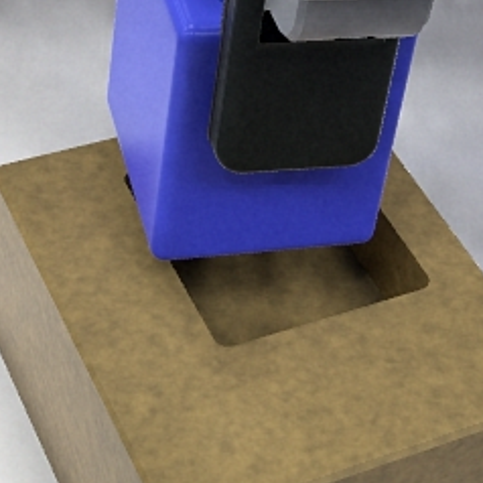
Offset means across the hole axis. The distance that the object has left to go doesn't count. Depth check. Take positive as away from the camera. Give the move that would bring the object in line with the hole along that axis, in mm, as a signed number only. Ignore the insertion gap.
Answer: -8
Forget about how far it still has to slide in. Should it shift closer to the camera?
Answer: Yes
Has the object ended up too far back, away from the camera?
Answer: Yes
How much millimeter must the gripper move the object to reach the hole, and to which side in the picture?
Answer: 6 mm to the right
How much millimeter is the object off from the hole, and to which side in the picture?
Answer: 6 mm to the left
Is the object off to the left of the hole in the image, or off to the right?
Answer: It's off to the left.
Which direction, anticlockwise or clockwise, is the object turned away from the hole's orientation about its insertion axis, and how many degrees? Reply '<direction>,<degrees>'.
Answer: clockwise,10
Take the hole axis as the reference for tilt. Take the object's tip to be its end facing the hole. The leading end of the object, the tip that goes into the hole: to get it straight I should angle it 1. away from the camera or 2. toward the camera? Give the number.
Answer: 1
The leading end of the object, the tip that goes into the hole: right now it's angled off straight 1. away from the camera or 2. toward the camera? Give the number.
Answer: 2
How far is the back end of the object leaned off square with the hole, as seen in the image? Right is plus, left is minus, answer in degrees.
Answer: 3°
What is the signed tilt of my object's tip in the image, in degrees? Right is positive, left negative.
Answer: -3°
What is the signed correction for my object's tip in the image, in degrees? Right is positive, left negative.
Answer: 3°
